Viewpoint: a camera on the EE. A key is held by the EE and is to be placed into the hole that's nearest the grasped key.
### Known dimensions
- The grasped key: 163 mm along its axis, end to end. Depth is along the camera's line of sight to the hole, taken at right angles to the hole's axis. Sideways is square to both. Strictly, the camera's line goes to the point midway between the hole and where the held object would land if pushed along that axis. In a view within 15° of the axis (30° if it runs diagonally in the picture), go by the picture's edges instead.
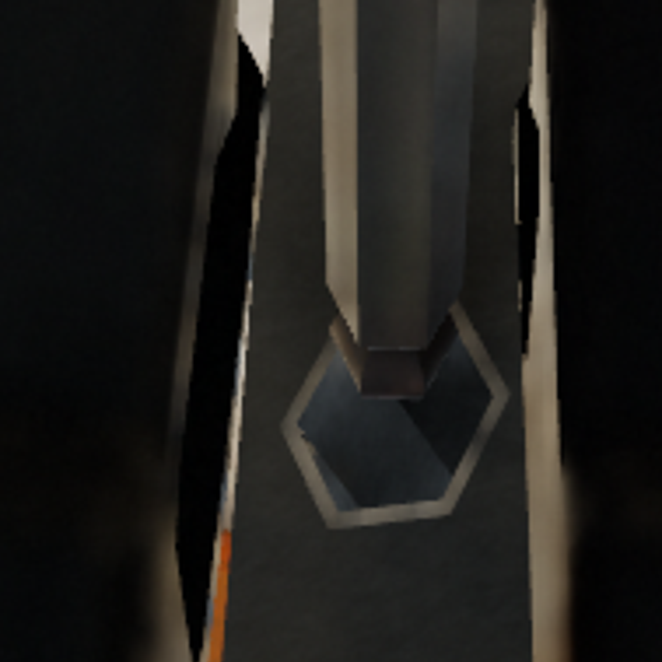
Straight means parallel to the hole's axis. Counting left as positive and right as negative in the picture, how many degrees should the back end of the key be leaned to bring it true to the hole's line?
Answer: 15.1°

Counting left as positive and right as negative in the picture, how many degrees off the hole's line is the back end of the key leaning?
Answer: -15.1°

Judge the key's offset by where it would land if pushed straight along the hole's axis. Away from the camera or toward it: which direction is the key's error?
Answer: Away from the camera.

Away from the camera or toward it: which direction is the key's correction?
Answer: Toward the camera.

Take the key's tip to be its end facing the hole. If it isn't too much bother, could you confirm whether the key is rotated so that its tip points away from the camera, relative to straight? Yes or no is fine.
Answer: Yes

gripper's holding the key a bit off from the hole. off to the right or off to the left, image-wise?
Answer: to the right

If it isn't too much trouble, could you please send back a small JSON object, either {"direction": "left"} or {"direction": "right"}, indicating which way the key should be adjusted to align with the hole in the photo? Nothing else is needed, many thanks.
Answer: {"direction": "left"}

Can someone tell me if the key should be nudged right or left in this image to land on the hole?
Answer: It should be nudged left.
